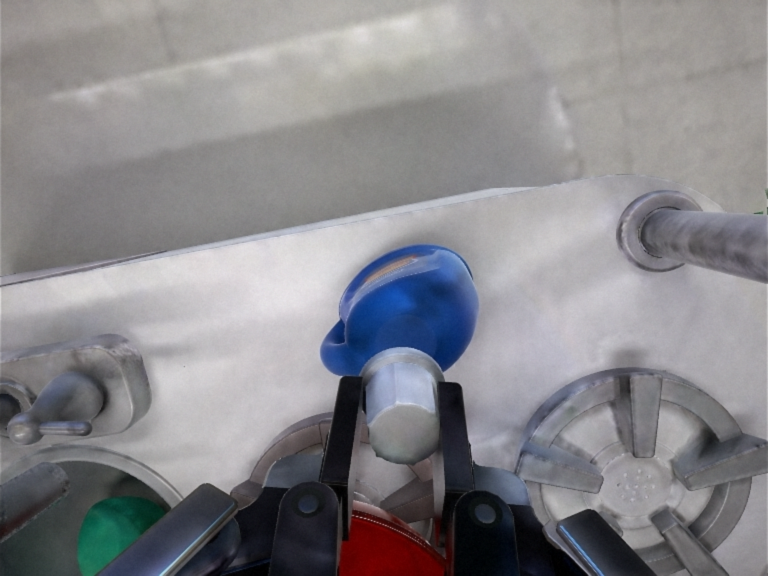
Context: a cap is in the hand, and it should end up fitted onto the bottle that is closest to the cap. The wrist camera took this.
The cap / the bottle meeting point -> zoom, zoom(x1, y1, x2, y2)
zoom(310, 250, 520, 460)
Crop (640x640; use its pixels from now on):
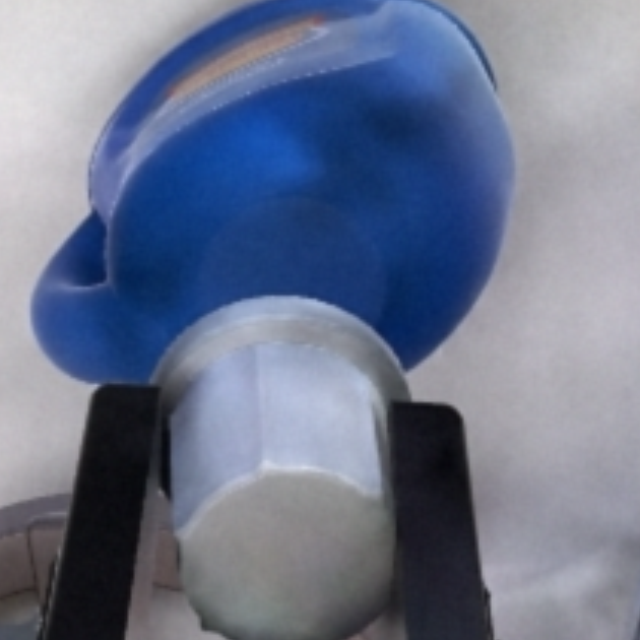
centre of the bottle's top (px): (288, 287)
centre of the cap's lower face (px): (277, 411)
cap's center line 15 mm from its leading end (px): (285, 502)
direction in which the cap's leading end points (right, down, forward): [-0.02, -0.36, 0.93]
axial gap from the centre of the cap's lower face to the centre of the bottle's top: 35 mm
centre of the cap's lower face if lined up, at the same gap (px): (279, 395)
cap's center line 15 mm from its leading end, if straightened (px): (271, 476)
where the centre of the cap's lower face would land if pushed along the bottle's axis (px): (287, 300)
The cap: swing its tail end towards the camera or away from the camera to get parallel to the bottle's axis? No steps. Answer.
towards
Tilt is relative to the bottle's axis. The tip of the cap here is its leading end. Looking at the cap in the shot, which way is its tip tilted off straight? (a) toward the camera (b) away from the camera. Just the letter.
a
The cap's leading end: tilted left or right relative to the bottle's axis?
left
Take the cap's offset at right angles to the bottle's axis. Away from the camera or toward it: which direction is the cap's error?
Away from the camera.
